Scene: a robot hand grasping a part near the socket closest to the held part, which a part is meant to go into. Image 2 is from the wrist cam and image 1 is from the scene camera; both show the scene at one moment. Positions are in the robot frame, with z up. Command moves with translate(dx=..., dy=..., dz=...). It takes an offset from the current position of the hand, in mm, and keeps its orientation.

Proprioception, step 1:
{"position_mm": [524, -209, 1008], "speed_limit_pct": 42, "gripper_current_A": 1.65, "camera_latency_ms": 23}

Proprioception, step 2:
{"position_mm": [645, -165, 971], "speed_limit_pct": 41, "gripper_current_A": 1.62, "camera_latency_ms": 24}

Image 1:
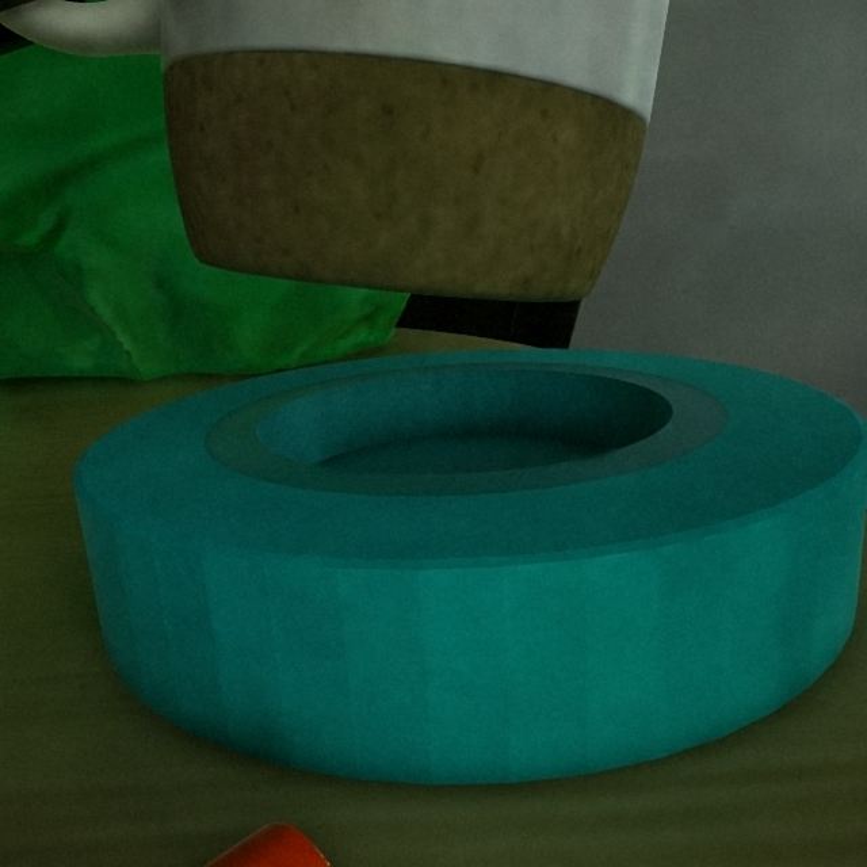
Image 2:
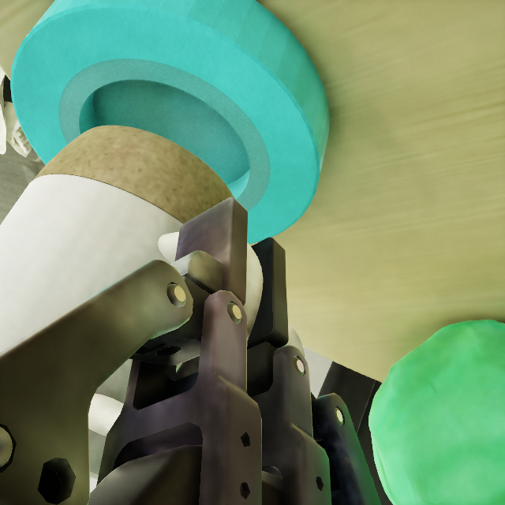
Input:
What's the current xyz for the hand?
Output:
[645, -165, 971]
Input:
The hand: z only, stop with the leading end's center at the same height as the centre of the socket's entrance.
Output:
translate(dx=0, dy=0, dz=-27)
